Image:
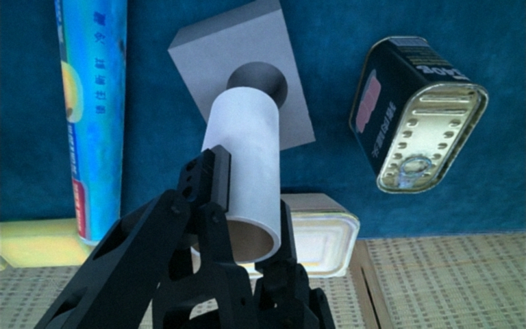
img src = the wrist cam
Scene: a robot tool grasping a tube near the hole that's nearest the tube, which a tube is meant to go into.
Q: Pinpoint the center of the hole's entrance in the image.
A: [257, 91]

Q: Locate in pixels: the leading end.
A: [244, 115]

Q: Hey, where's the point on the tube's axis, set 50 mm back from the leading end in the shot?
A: [239, 169]

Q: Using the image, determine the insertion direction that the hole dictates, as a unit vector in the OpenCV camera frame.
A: [-0.03, -0.65, 0.76]

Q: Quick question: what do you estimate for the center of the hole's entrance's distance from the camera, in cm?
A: 23.8 cm

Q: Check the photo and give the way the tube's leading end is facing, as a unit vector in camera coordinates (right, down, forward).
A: [0.03, -0.73, 0.68]

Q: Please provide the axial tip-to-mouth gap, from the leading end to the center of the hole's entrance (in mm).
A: 32.8 mm

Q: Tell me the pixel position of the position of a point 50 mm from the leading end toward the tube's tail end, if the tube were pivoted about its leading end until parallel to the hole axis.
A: [243, 162]

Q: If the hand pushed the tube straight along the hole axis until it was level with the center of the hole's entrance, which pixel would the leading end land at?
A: [245, 93]

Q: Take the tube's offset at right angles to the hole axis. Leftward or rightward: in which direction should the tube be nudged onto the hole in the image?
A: Rightward

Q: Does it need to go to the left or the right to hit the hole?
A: right

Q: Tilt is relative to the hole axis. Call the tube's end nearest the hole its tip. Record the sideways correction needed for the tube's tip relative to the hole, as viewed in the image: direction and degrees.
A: Left, 3.3°

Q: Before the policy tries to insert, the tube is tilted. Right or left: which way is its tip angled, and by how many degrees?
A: Right, 3.3 degrees

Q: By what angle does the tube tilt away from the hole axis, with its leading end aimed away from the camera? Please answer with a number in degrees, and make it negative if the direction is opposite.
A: -6.5

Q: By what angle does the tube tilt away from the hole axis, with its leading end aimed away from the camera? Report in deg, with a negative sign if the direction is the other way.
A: -6.5
